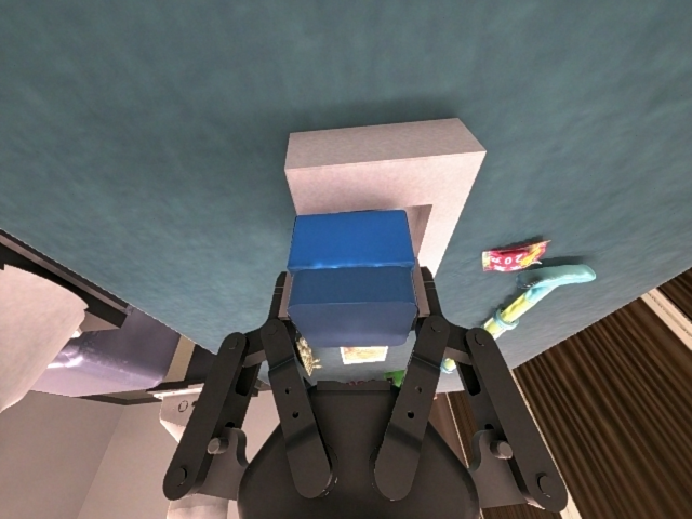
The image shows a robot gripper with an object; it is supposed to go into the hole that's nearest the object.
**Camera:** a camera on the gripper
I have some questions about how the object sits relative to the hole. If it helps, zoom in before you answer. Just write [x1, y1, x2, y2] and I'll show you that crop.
[220, 120, 500, 400]
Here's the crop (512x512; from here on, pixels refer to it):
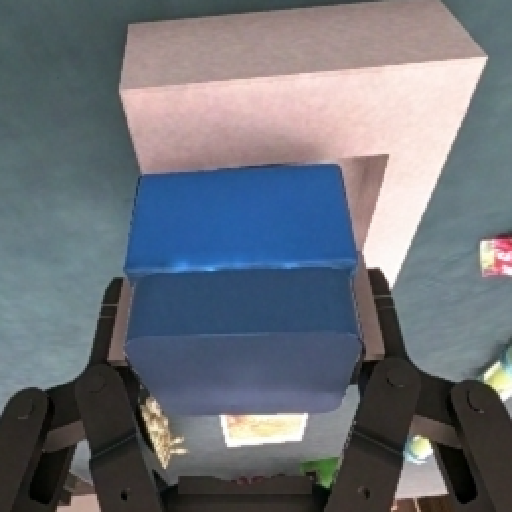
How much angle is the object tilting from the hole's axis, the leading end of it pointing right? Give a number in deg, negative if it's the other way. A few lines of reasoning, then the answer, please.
Leading end at (243,233)
50 mm back along its center line: (245,361)
If it were straight, that would be at (258,359)
The difference has a component of 13.5 px left
At about 3.33 px/mm, that's 13.5 / 3.33 = 4.1 mm
Its back end leans asin(4.1 / 50) = 5° that way, so its leading end points right
So: 5
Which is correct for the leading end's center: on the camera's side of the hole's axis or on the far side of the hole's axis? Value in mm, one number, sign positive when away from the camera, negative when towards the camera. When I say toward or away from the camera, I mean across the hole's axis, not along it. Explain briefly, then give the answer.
Leading end at (243,233), hole at (282,231)
Gap along the axis ≈ 4.7 mm
Pushed straight in, it lands at (242,224)
Its miss has a component of 13.9 px towards the camera
Scale that way ≈ 1.73 px/mm
Offset = 13.9 / 1.73 = 8.0 mm
So: -8.0
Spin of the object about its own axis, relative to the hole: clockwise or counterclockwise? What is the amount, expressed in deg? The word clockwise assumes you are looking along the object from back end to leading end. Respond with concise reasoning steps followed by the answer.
Across its leading end, its midline runs from (160,237) to (330,229)
Matched to the hole, that would run from (159,235) to (329,230)
So it's rolled about 1° counterclockwise
So: 1° counterclockwise
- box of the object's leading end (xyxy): [139, 162, 340, 283]
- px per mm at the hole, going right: 2.6
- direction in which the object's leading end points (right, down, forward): [0.01, -0.80, 0.61]
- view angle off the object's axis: 50°
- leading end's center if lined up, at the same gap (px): (284,241)
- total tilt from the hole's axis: 5°
